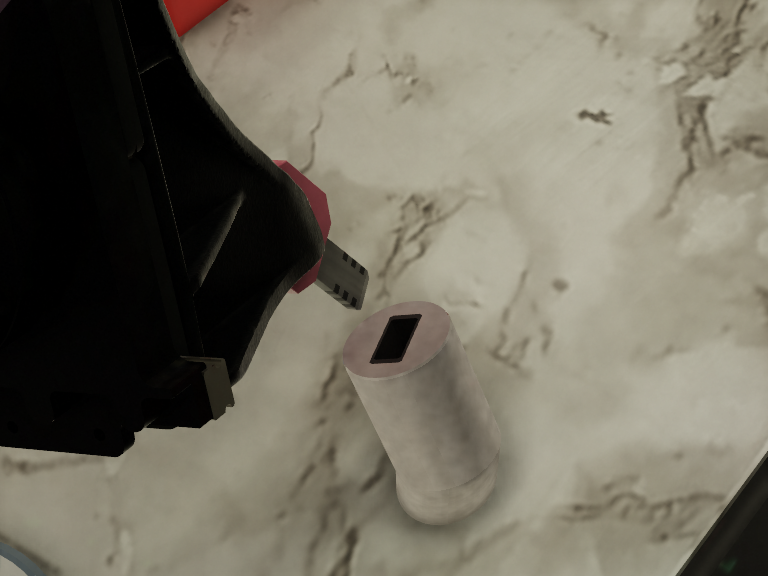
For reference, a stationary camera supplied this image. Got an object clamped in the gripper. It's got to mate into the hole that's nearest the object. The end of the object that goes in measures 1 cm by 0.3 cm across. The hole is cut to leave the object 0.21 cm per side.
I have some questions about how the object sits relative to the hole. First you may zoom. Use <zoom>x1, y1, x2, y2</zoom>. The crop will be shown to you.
<zoom>250, 180, 460, 390</zoom>
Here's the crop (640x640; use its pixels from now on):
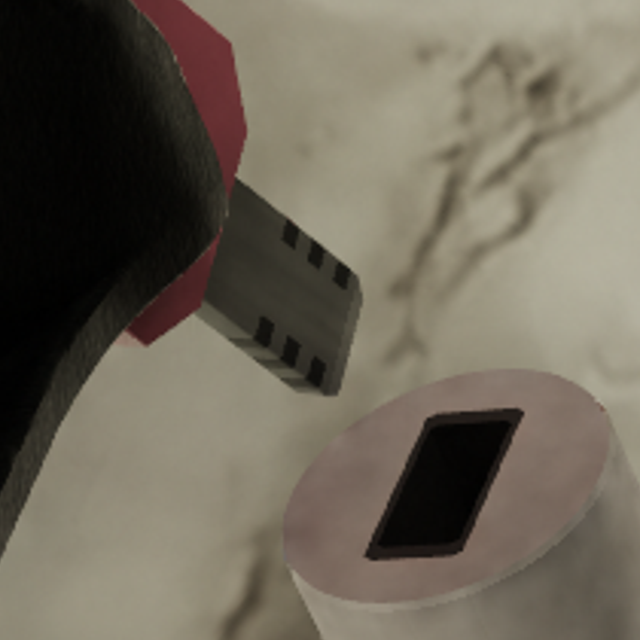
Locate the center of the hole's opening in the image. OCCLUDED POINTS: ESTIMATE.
(444, 483)
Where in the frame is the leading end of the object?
(345, 347)
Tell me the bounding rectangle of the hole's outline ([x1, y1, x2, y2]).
[375, 419, 512, 548]
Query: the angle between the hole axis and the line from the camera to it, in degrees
55 degrees
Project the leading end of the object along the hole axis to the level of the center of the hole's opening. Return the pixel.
(410, 485)
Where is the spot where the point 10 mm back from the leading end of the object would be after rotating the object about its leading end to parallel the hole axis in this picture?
(298, 247)
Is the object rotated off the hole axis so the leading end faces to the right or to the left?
Right
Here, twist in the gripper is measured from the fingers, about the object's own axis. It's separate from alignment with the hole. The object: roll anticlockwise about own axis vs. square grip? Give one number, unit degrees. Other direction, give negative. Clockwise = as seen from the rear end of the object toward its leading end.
-1
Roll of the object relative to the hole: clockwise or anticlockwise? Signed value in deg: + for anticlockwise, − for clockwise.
-8
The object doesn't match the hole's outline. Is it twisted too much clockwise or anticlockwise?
clockwise
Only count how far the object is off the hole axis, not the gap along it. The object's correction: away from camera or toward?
Toward the camera.
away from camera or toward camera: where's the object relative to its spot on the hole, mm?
away from camera, 1.7 mm
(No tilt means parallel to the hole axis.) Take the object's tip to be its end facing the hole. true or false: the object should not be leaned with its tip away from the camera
true
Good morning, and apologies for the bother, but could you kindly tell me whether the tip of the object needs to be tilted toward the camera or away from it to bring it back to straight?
Toward
